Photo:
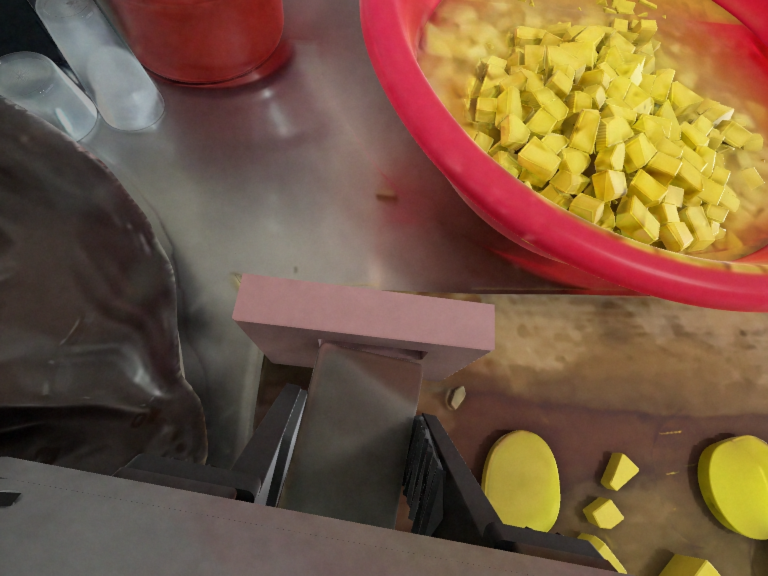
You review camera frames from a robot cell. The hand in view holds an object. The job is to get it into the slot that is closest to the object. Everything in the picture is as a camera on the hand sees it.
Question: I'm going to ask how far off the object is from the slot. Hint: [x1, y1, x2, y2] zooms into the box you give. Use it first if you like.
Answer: [240, 270, 540, 570]
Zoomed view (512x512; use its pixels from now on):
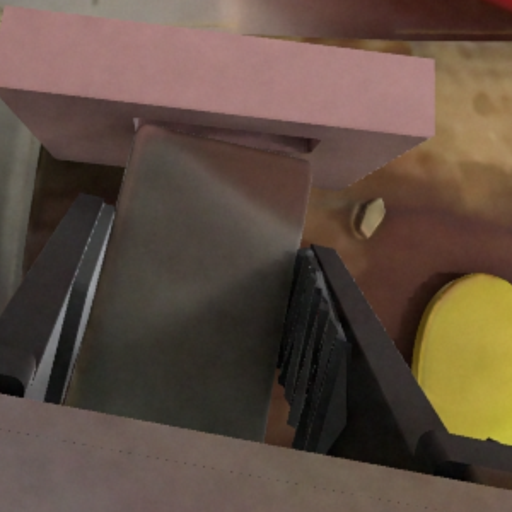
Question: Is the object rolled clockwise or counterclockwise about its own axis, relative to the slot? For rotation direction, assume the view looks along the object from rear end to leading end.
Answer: clockwise
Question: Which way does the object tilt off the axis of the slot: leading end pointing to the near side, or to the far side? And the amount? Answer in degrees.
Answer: near side, 3 degrees
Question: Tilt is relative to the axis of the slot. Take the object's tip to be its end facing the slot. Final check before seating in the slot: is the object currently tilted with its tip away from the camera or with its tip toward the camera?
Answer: It is tilted with its tip 3° toward the camera.
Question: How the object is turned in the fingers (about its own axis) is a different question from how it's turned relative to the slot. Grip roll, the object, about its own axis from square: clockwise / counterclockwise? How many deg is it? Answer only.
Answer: clockwise, 3 degrees
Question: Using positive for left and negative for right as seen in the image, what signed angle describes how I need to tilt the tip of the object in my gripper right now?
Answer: 6°
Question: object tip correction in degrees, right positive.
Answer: -6
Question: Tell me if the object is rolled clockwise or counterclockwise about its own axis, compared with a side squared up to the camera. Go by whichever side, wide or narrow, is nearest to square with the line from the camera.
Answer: clockwise
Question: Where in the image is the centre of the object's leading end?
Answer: [224, 144]
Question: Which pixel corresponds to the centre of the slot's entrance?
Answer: [226, 136]
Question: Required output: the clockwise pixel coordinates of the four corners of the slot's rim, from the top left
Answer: [132, 117], [323, 139], [309, 153], [136, 133]
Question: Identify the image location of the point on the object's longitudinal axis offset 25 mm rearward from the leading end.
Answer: [204, 240]
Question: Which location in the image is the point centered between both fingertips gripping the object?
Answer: [196, 277]
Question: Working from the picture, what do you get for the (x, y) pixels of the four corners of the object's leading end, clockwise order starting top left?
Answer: [141, 118], [316, 160], [297, 166], [137, 128]
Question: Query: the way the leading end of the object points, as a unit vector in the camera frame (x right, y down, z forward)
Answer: [0.20, -0.93, 0.31]
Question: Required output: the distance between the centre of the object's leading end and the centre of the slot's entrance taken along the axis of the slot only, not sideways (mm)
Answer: 2.2 mm
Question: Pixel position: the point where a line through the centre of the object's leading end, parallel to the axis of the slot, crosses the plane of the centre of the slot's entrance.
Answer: [225, 136]
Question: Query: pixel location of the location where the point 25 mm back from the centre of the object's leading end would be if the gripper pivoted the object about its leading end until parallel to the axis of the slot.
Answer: [214, 242]
